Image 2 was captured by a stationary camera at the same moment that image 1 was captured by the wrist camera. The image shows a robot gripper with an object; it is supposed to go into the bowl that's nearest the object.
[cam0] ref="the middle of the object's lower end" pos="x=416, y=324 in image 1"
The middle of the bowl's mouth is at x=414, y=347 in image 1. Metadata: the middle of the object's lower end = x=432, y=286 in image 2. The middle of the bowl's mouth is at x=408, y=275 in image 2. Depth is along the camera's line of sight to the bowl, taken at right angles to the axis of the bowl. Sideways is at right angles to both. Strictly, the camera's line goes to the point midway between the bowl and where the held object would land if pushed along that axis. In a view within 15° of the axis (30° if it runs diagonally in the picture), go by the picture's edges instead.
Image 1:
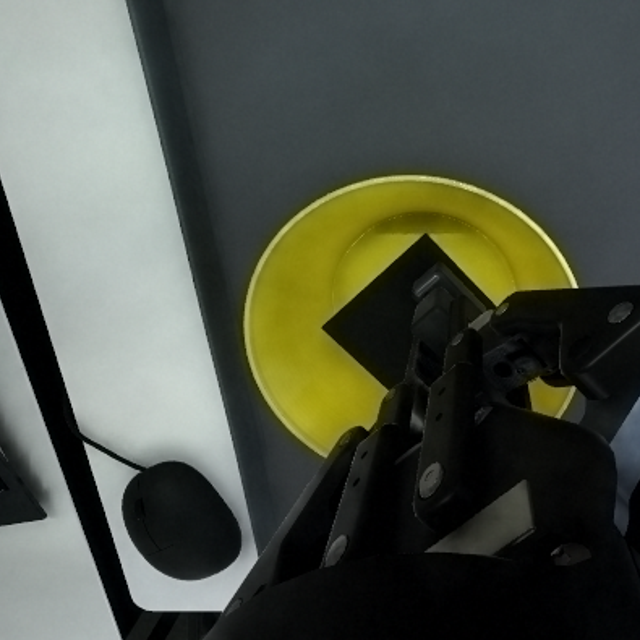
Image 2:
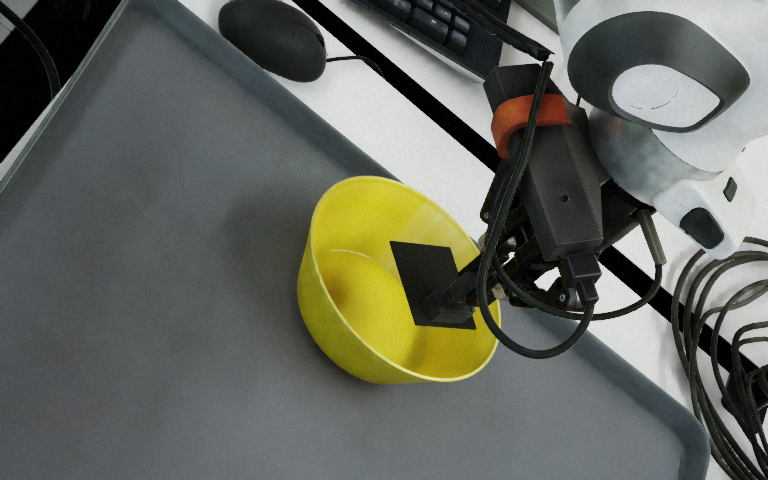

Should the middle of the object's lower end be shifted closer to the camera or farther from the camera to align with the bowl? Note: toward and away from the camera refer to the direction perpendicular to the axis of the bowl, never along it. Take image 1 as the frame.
Farther
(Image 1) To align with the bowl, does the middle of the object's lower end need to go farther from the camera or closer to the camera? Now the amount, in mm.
Farther, 17.6 mm
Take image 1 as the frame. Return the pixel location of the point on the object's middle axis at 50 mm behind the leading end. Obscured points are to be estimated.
x=402, y=379
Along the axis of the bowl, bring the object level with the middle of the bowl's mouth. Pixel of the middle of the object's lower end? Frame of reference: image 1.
x=418, y=316
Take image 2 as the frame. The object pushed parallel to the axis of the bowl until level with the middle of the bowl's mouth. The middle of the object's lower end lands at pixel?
x=424, y=291
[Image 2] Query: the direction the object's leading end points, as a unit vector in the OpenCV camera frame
[-0.59, 0.50, 0.63]
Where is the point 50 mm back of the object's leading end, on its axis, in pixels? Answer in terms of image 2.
x=473, y=253
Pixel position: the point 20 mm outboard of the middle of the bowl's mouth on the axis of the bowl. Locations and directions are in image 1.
x=410, y=367
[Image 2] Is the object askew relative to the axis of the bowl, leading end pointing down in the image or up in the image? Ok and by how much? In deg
Up, 1 degree
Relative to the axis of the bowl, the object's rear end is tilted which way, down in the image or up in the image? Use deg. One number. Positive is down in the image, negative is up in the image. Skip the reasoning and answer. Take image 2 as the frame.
+1
